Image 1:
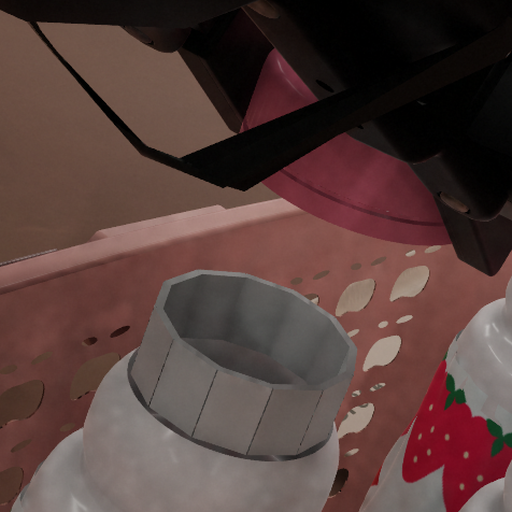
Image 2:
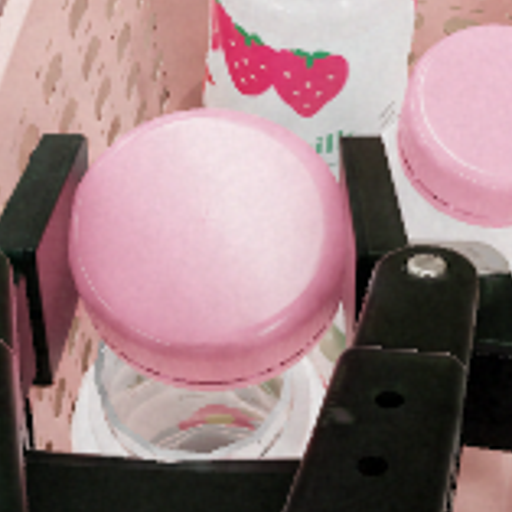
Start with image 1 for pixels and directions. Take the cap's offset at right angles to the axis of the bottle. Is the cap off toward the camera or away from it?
away
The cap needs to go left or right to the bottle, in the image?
Left
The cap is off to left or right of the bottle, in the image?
Right
